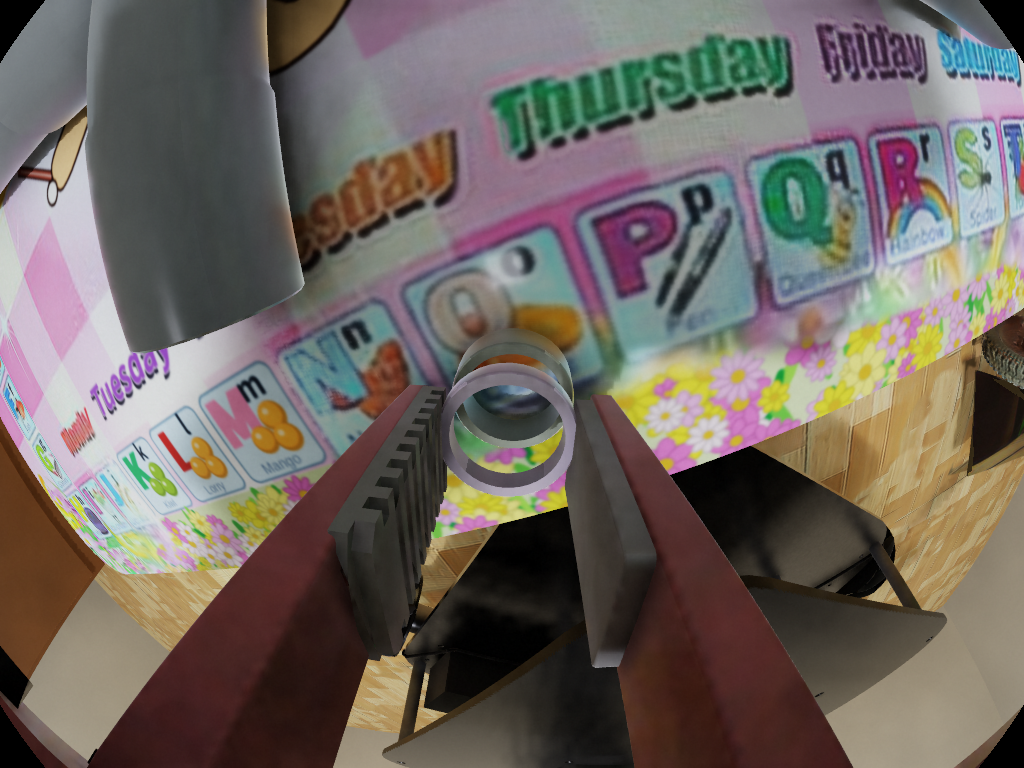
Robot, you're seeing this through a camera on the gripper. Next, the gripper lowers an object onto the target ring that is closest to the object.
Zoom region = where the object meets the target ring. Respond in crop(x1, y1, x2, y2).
crop(390, 280, 610, 500)
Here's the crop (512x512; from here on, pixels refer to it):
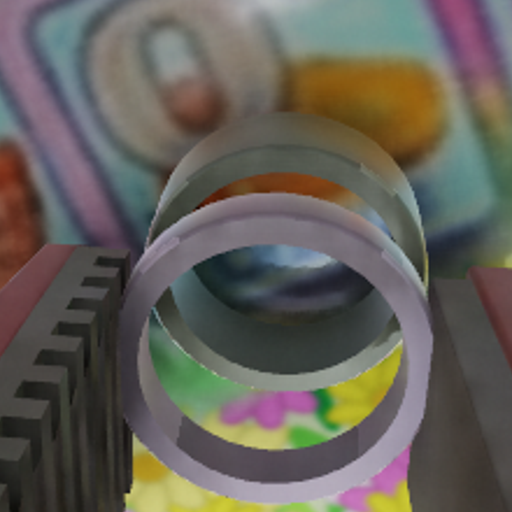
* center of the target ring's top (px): (284, 279)
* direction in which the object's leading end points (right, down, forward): [0.03, -0.35, 0.94]
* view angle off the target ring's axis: 29.8°
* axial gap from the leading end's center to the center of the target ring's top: 10 mm
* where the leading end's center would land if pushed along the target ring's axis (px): (280, 275)

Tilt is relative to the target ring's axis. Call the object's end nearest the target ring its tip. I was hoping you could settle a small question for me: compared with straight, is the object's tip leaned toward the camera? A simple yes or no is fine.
No
